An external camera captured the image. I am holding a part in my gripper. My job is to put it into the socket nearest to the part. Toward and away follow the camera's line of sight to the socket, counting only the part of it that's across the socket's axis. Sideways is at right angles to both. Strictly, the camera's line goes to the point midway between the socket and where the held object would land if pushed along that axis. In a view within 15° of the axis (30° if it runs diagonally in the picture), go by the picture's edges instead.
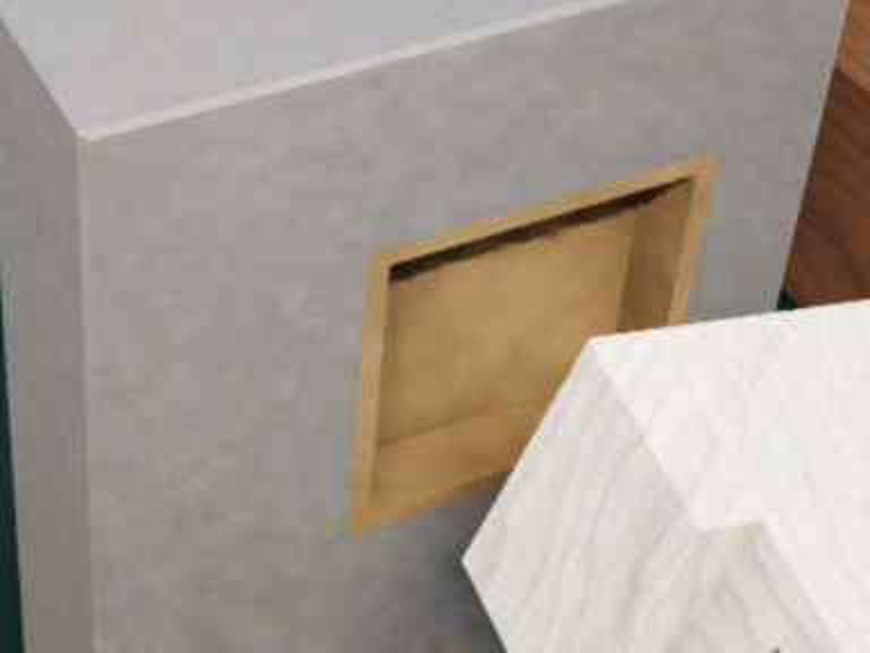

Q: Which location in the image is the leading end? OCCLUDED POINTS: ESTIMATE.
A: (668, 430)

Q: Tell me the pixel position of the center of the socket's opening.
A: (528, 349)

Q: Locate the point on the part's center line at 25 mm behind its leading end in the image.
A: (771, 605)

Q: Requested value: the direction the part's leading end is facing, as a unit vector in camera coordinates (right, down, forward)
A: [-0.37, -0.73, 0.58]

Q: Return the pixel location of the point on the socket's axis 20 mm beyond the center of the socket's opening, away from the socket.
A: (611, 453)

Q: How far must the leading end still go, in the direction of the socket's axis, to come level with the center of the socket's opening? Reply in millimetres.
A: 25 mm

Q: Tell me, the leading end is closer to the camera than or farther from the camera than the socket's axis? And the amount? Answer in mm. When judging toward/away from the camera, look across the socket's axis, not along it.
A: Closer, 4 mm

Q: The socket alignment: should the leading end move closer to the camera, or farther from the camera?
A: Farther

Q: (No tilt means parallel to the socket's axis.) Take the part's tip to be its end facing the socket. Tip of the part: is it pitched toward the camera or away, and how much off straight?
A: Toward, 6°

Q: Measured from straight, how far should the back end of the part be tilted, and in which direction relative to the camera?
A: 6°, toward the camera

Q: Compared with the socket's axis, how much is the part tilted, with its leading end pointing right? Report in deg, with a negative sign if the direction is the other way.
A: 8

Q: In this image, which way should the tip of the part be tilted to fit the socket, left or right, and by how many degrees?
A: Left, 8 degrees

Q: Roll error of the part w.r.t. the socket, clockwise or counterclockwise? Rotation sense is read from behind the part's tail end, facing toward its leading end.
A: Clockwise

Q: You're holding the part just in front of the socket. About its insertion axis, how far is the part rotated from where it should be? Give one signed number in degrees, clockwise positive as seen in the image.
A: +11°
